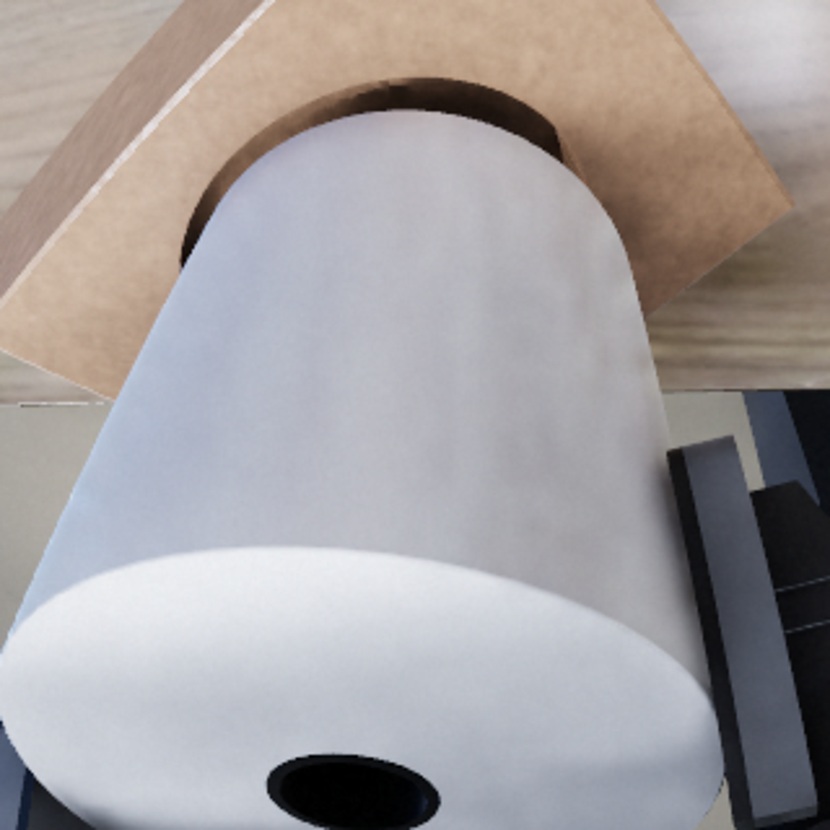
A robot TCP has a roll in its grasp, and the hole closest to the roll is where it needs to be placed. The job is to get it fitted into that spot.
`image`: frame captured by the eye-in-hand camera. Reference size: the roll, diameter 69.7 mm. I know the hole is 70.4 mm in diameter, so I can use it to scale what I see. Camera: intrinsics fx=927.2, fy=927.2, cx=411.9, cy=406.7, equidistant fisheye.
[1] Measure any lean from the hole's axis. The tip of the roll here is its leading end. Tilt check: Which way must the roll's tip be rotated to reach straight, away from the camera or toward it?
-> The tip must be rotated 15.8° toward the camera.
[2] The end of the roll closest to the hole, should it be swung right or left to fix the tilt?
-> It should be swung left.
